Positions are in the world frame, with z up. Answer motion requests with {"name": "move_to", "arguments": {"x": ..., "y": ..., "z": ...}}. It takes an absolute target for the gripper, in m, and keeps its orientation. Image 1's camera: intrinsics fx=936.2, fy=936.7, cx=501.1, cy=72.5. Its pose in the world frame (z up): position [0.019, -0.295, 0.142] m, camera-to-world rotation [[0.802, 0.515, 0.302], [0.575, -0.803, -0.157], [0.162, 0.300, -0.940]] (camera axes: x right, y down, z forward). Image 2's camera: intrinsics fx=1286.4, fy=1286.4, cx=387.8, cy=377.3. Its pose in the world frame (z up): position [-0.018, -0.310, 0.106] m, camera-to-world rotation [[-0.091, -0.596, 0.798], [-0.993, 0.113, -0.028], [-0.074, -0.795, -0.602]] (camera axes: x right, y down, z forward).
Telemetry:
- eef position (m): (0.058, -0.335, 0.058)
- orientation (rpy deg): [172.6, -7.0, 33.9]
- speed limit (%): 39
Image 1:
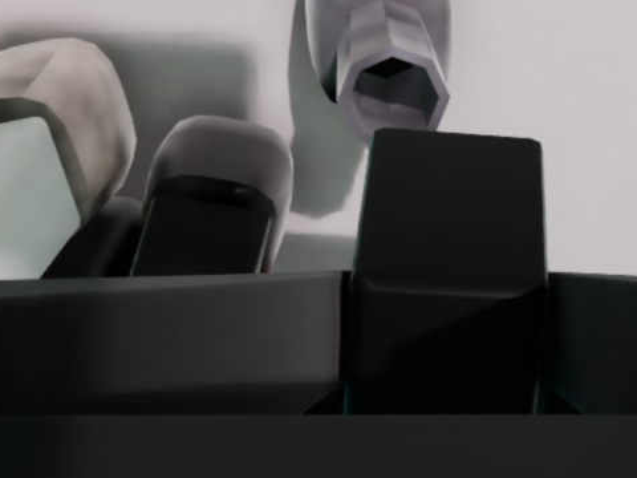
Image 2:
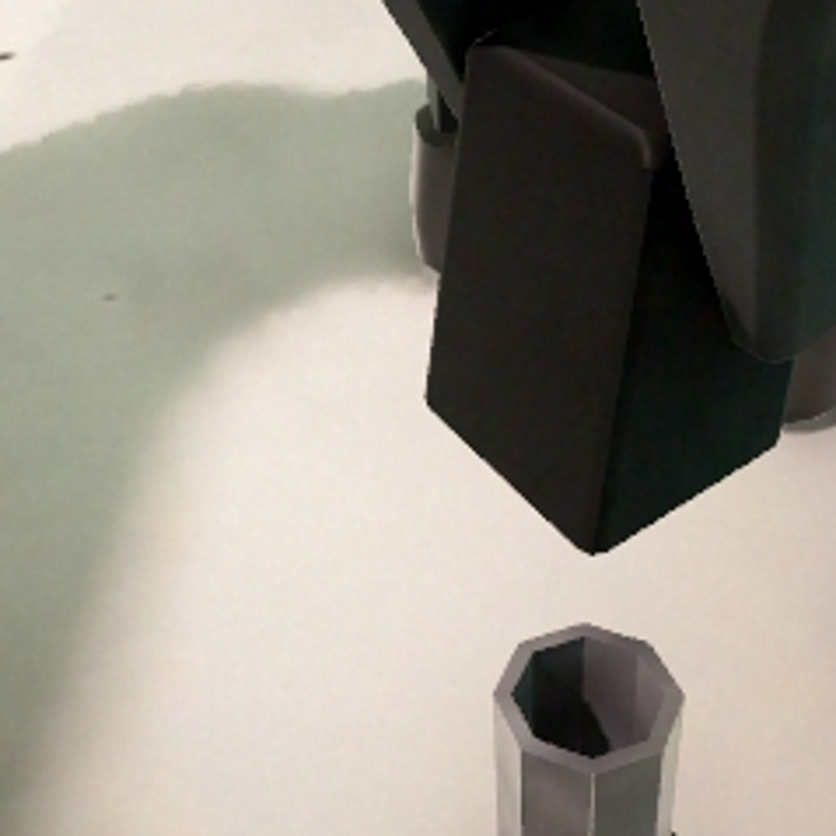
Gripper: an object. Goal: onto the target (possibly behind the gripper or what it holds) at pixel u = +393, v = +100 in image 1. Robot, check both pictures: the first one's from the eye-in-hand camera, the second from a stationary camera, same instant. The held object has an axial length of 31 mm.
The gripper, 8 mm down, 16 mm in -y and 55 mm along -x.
{"name": "move_to", "arguments": {"x": 0.003, "y": -0.351, "z": 0.050}}
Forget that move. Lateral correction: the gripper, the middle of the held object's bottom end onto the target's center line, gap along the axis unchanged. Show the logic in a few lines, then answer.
Now at (0.058, -0.335, 0.058)
Move by (-0.008, 0.002, 0.000)
x: 0.058 - 0.008 = 0.050
y: -0.335 + 0.002 = -0.333
z: 0.058 + 0.000 = 0.058
=> {"name": "move_to", "arguments": {"x": 0.050, "y": -0.333, "z": 0.058}}
